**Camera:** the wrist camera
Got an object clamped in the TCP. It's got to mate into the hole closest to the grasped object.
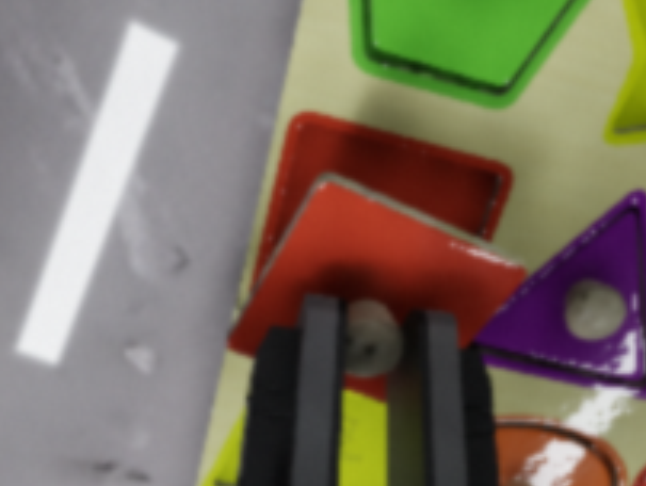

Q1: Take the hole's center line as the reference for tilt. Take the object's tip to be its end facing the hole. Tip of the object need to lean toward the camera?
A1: No
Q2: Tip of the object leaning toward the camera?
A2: Yes
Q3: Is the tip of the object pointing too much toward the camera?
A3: Yes
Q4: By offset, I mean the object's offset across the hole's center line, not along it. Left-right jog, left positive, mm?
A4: -2.4 mm
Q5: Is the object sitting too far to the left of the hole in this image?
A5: Yes
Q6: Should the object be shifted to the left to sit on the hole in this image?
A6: No
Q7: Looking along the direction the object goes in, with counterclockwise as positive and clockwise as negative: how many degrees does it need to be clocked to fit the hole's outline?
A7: 12.5°
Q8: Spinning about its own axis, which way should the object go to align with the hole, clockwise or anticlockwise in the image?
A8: It should go anticlockwise.
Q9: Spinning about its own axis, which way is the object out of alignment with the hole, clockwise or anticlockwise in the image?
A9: It's out clockwise.
